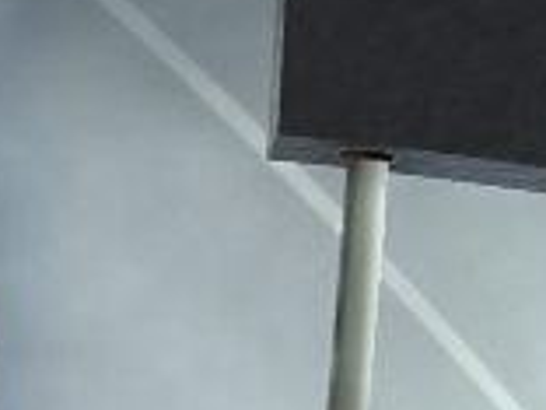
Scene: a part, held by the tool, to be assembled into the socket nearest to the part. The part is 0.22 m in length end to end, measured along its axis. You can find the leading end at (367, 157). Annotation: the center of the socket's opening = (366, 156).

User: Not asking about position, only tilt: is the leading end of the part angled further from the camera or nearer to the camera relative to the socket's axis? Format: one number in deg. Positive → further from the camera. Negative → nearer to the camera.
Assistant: -14
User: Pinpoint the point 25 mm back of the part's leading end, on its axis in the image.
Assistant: (354, 332)
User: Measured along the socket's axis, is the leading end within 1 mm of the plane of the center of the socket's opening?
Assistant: Yes
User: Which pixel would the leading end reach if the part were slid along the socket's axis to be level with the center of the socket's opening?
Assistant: (367, 153)
